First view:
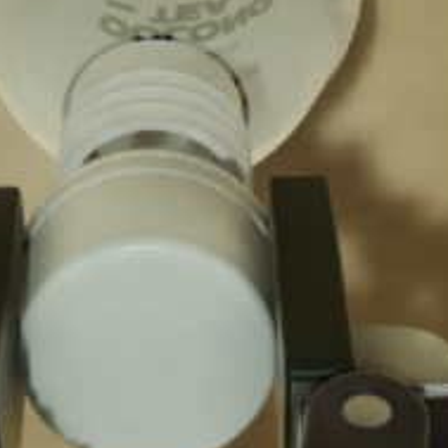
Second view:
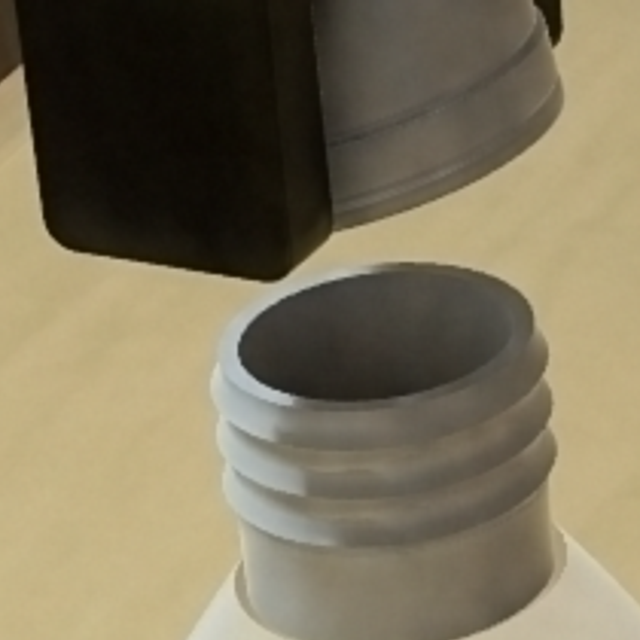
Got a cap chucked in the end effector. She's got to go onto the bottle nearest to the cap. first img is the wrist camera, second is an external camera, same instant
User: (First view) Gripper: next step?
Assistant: Swing the cap's tail end 11° further from the camera, pivoting on its leading end. Then guide it straight on.
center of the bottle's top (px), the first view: (153, 199)
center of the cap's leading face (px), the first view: (150, 268)
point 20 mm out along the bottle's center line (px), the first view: (150, 291)
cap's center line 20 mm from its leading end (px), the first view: (147, 345)
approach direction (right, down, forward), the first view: [-0.02, -0.56, 0.83]
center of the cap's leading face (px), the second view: (357, 156)
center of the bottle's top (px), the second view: (375, 334)
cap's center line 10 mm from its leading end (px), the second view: (322, 34)
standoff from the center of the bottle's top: 15 mm
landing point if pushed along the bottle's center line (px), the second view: (376, 335)
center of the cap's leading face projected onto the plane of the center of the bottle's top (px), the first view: (152, 199)
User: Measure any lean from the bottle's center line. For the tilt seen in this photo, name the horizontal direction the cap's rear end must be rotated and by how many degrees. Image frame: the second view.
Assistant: Right, 9°
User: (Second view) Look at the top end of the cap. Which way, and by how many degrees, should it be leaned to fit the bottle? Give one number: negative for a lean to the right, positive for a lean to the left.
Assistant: -9°
